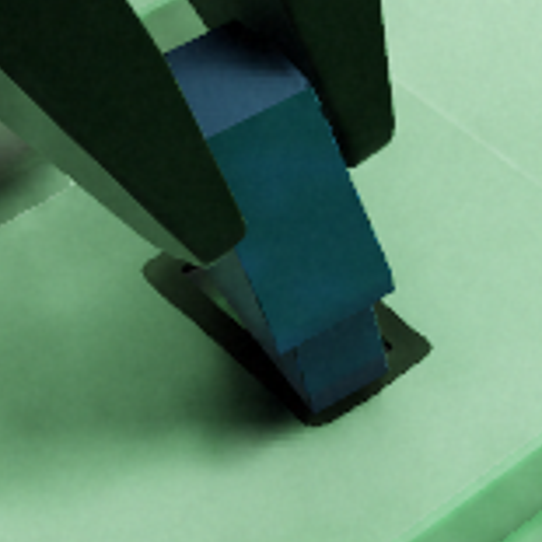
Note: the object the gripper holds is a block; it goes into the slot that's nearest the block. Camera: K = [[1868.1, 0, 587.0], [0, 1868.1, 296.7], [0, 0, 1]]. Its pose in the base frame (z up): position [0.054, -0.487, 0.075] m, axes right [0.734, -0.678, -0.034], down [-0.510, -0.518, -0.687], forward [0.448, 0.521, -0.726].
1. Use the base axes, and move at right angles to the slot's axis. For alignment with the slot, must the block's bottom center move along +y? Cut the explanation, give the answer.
Yes
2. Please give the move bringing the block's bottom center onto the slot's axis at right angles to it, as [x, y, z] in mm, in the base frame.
[1.1, 3.3, 0.0]
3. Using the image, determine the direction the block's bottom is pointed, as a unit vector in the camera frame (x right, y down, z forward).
[0.08, 0.65, 0.76]
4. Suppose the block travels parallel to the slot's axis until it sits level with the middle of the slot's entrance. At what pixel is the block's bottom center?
[298, 337]
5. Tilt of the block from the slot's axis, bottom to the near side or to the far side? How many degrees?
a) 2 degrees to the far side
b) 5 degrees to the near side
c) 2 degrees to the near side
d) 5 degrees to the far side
a
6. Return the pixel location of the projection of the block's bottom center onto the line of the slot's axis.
[280, 292]
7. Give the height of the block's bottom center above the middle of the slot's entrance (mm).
1.8
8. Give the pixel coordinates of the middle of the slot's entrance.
[284, 307]
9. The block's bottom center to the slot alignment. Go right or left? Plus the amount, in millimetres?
0.6 mm left
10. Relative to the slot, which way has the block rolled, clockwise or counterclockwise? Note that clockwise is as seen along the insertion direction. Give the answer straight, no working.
Clockwise
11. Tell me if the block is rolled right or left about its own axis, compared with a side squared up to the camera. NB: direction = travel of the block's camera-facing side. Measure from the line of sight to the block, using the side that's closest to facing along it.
Right
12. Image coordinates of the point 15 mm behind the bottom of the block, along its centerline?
[252, 188]
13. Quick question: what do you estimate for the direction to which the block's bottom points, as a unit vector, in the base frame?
[0.07, 0.00, -1.00]
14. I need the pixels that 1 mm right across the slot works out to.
12.6
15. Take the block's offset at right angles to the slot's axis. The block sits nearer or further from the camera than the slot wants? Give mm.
Nearer, 3.5 mm.
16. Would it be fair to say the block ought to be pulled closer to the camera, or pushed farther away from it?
pushed
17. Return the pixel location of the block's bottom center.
[294, 321]
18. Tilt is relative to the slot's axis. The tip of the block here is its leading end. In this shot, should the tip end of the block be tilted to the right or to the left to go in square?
It should be tilted to the left.
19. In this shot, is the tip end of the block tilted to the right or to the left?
It's tilted to the right.
